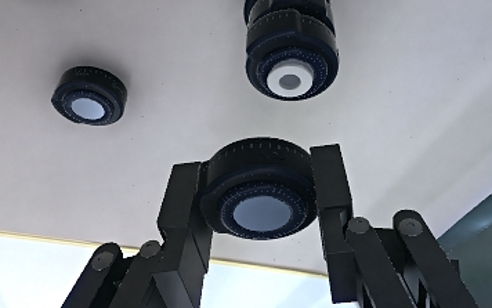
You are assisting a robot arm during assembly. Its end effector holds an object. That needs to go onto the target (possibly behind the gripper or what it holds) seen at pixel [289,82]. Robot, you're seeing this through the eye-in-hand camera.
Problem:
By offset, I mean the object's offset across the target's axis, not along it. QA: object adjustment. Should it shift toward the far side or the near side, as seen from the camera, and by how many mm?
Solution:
Far side, 3 mm
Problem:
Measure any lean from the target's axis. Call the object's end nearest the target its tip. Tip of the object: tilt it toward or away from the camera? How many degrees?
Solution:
Toward, 8°
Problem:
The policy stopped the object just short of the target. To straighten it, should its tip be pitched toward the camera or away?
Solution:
Its tip should be pitched toward the camera.
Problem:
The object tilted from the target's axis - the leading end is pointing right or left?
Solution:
left
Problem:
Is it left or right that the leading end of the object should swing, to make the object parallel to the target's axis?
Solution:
right
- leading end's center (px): (258, 176)
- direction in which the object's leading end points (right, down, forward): [-0.02, -0.69, 0.72]
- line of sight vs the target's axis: 46°
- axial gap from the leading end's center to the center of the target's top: 37 mm
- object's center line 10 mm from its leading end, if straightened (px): (257, 211)
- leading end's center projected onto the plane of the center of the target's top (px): (261, 75)
